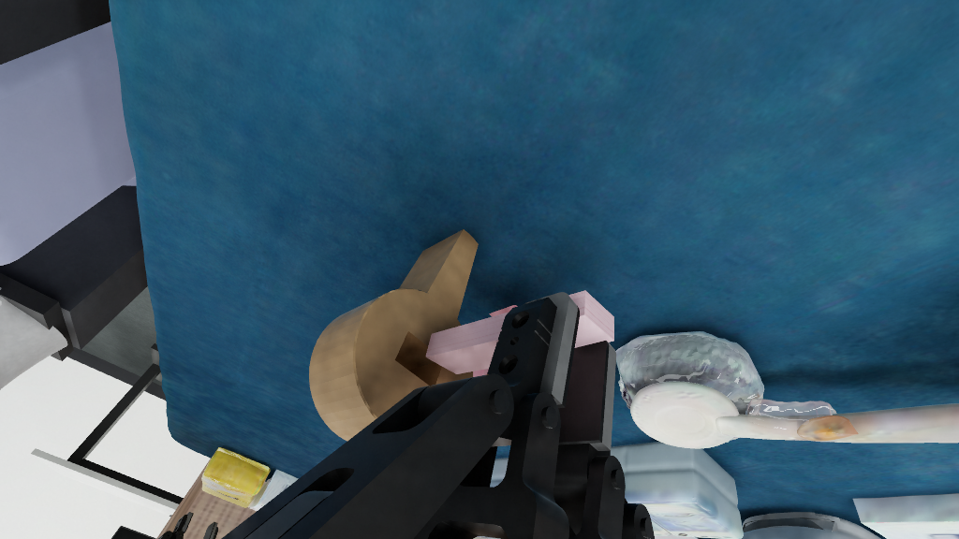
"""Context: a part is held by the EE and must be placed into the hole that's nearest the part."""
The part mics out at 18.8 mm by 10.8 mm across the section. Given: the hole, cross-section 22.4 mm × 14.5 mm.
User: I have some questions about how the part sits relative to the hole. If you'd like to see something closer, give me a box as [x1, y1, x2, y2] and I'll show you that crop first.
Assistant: [370, 270, 520, 420]
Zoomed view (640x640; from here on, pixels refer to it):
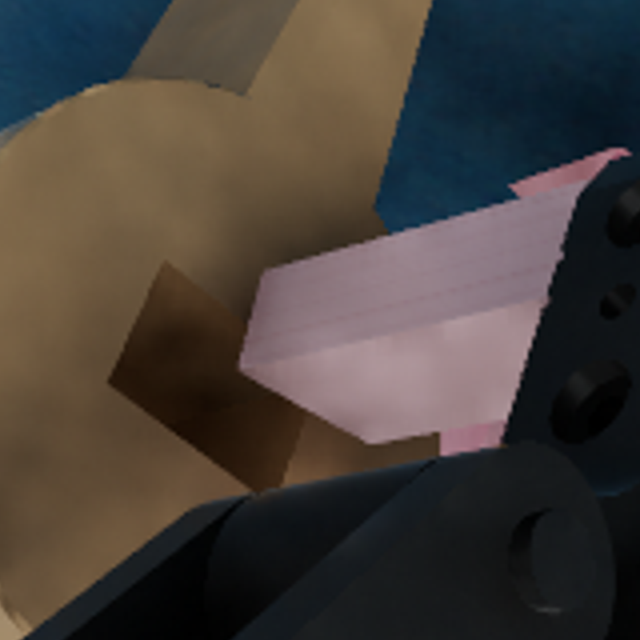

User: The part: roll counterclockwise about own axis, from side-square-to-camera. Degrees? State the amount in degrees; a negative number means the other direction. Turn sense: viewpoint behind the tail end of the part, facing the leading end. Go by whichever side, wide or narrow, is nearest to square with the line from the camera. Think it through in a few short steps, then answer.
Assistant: Across its leading end, its midline runs from (305, 408) to (328, 310)
Square to the camera, that would run from (328, 411) to (306, 306)
So it's rolled about 33° clockwise
=> -33

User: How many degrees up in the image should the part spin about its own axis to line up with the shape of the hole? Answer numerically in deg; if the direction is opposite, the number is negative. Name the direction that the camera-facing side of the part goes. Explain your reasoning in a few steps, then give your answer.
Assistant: Across its leading end, its midline runs from (305, 408) to (328, 310)
Matched to the hole, that would run from (299, 404) to (334, 314)
So it's rolled about 9° down in the image
=> +9

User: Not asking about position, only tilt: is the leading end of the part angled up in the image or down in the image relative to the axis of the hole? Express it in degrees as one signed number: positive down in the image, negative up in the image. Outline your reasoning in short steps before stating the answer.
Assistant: Leading end at (317, 358)
20 mm back along its center line: (459, 325)
If it were straight, that would be at (456, 318)
The difference has a component of 8.0 px down in the image
At about 10.64 px/mm, that's 8.0 / 10.64 = 0.8 mm
Its tail end leans asin(0.8 / 20) = 2° that way, so its leading end points up in the image
=> -2

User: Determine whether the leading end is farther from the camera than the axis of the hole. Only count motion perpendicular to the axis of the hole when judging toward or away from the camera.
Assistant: yes

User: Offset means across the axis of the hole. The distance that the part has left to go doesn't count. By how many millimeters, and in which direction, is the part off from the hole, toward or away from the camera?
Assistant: 11.0 mm away from the camera
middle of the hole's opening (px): (218, 382)
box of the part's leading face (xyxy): [237, 271, 390, 444]
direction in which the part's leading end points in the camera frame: [-0.73, 0.28, 0.62]
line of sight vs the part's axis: 44 degrees
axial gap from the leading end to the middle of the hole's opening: 2.8 mm
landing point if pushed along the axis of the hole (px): (299, 363)
